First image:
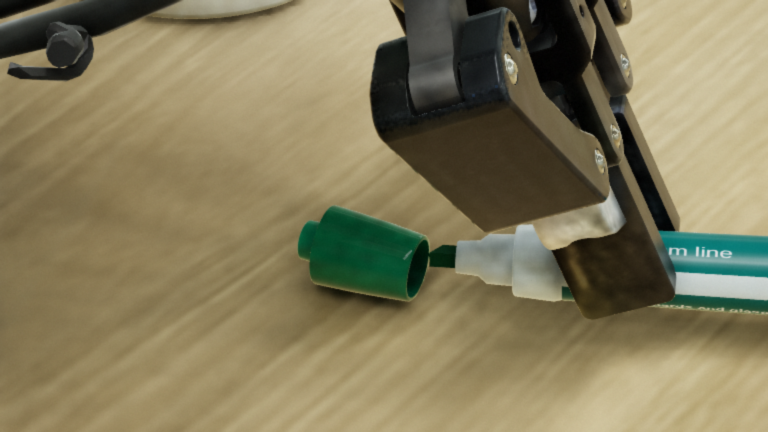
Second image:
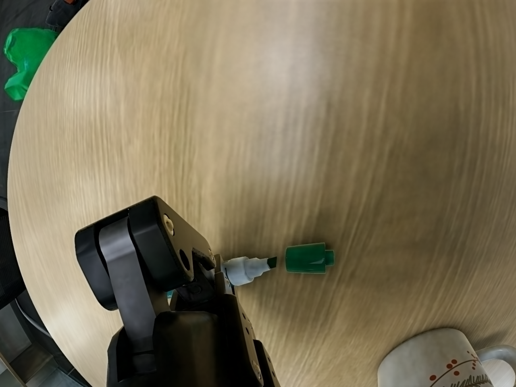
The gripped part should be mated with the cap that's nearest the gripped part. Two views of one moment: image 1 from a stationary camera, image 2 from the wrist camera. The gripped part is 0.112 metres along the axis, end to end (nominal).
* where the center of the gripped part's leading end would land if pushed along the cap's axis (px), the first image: [412, 252]
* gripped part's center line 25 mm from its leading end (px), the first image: [541, 263]
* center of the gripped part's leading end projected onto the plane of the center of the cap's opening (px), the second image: [285, 260]
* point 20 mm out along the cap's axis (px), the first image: [500, 290]
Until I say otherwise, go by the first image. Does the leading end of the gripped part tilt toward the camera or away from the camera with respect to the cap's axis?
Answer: toward
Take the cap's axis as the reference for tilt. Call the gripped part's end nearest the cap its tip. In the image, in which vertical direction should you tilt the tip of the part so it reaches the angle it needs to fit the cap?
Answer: Up
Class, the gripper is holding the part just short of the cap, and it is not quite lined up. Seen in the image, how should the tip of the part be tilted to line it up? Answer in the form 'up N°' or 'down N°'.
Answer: up 11°
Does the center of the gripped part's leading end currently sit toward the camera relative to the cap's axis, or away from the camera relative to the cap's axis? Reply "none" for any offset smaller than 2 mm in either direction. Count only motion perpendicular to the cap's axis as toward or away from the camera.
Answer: toward
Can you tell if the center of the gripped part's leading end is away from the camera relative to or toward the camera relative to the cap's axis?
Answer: toward
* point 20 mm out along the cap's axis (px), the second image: [255, 259]
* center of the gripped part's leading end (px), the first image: [429, 257]
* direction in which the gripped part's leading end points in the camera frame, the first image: [-0.99, -0.06, 0.12]
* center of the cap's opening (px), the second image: [287, 259]
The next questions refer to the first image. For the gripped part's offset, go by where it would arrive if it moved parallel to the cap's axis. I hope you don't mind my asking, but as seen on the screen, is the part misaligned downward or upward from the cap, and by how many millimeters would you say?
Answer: Upward, 3.2 mm
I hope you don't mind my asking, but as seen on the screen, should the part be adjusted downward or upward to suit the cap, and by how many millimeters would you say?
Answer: Downward, 3.2 mm
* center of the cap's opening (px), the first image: [417, 268]
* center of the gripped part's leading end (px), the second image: [277, 260]
